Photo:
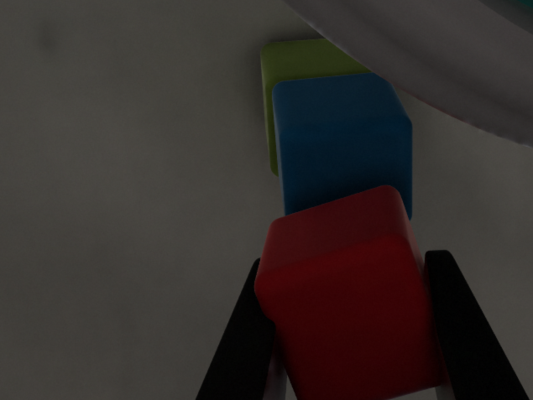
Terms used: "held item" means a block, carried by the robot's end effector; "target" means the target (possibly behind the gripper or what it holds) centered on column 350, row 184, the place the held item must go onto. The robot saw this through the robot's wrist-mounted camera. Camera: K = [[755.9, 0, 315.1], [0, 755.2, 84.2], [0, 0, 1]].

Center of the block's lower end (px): (352, 261)
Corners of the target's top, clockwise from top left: (282, 136), (413, 123), (412, 229), (290, 242)
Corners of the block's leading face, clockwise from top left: (267, 218), (393, 179), (436, 303), (313, 339)
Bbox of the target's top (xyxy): [282, 123, 413, 242]
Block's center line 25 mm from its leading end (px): (353, 333)
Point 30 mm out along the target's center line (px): (379, 282)
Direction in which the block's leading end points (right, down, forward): [0.04, -0.21, 0.98]
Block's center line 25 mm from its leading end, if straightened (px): (378, 360)
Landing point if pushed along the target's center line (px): (341, 218)
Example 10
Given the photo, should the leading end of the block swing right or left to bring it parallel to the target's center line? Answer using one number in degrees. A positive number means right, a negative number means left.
-6
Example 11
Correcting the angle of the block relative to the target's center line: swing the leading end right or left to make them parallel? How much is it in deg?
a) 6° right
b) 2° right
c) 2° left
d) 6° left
d
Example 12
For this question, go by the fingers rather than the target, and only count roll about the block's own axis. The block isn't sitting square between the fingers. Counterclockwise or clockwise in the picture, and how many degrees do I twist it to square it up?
Clockwise, 15°
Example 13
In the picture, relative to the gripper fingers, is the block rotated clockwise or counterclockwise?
It's rotated counterclockwise.
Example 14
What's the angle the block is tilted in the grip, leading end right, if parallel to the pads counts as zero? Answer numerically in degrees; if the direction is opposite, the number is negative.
0
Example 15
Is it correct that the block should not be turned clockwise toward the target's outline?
No
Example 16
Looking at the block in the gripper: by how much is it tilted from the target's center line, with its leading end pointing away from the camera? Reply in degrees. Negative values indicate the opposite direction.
+14
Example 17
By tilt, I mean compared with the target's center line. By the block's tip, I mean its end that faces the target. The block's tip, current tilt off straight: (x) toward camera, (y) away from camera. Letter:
y
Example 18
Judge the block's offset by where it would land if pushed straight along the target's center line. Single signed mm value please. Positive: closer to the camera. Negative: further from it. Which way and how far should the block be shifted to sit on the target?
7.3
